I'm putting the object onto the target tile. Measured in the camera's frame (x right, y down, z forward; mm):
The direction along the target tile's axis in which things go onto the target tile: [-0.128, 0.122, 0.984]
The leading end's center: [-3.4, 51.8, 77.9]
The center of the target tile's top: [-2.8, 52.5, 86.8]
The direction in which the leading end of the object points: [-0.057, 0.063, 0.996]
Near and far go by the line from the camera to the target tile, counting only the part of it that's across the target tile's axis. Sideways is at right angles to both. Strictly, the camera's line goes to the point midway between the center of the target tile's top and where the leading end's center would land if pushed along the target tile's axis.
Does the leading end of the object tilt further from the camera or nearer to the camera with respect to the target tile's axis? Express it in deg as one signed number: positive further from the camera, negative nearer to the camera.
-2.6
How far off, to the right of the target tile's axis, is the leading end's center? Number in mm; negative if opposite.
-1.8
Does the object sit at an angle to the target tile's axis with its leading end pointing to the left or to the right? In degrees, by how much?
Right, 4.7°
